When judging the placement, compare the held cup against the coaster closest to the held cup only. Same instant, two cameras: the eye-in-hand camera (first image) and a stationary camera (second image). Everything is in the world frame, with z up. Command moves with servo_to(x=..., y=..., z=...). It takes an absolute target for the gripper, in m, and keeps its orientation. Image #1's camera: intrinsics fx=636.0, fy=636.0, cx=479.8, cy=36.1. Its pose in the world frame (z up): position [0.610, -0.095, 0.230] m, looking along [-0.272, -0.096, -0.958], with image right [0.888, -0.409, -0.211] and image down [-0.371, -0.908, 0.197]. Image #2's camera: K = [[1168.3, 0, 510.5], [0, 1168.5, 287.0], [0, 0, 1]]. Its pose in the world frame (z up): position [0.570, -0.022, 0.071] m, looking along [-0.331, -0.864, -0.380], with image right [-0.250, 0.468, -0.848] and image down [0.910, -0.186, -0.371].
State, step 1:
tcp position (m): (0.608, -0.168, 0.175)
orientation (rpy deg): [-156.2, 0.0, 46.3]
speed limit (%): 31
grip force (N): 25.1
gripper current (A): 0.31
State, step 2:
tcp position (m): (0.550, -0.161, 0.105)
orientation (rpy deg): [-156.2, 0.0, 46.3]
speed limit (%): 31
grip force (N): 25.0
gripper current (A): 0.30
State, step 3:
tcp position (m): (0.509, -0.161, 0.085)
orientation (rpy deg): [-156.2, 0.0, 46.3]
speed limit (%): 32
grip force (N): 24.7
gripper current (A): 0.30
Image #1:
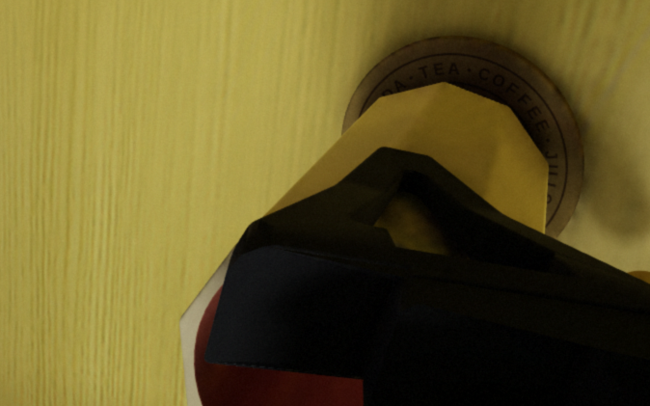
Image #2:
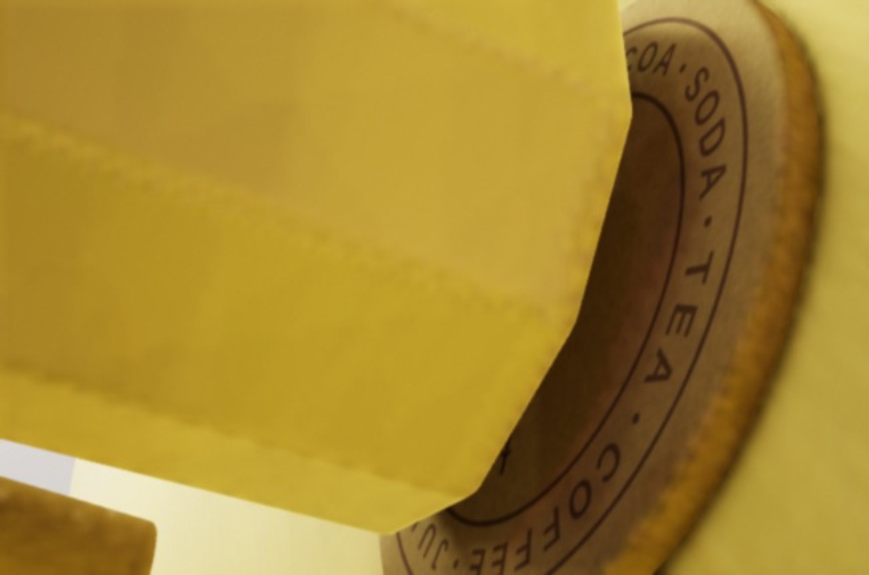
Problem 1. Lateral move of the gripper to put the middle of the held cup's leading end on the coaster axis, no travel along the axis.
servo_to(x=0.514, y=-0.157, z=0.085)

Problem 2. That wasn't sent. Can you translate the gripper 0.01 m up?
servo_to(x=0.509, y=-0.161, z=0.095)
